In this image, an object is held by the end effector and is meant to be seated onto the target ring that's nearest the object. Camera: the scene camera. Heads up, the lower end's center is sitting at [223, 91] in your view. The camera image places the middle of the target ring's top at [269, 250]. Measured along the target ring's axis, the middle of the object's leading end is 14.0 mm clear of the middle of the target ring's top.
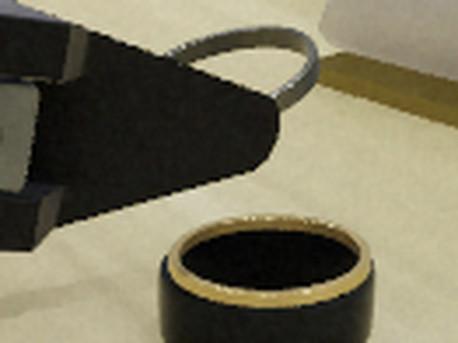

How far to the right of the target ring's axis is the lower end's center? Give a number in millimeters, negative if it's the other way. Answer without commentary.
-5.0

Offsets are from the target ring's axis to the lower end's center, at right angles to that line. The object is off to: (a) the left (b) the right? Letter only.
a

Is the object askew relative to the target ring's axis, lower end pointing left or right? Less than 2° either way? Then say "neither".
Right

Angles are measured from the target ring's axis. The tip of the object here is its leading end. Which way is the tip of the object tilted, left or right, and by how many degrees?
Right, 11.7 degrees

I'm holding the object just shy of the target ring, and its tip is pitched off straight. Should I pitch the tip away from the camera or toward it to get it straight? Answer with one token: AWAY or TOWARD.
TOWARD

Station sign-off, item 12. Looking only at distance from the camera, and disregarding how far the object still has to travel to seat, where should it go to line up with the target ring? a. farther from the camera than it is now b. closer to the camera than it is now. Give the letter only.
b
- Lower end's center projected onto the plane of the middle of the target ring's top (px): [223, 213]
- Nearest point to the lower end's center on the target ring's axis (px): [271, 122]
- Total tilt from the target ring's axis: 14.1°
